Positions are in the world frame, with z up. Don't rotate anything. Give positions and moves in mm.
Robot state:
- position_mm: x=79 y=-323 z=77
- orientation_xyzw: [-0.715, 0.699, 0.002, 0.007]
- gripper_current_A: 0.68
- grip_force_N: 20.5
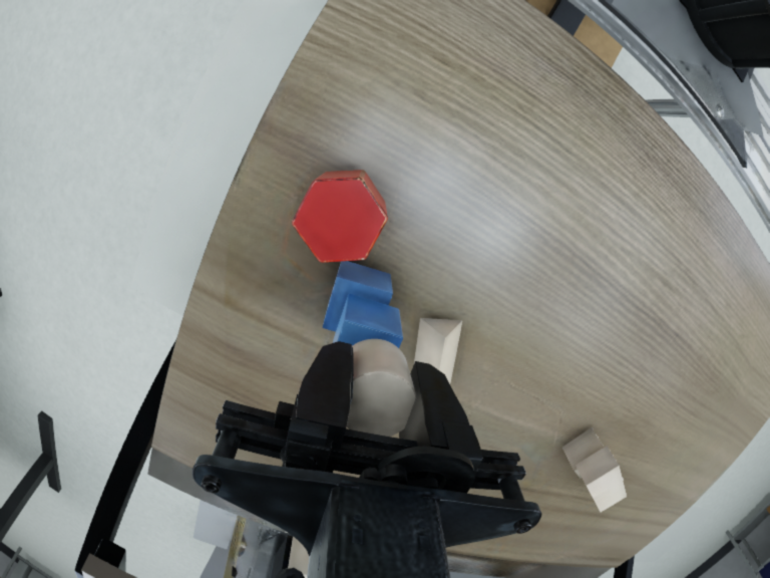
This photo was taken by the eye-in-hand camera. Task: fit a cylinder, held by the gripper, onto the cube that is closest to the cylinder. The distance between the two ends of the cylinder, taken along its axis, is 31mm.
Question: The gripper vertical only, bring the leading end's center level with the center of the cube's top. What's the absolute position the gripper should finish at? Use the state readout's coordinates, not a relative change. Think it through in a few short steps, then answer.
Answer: Now at x=79 y=-323 z=77
Move by x=0 y=0 z=-8
x: 79 + 0 = 79
y: -323 + 0 = -323
z: 77 - 8 = 69
Answer: x=79 y=-323 z=69

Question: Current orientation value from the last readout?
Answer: [-0.715, 0.699, 0.002, 0.007]
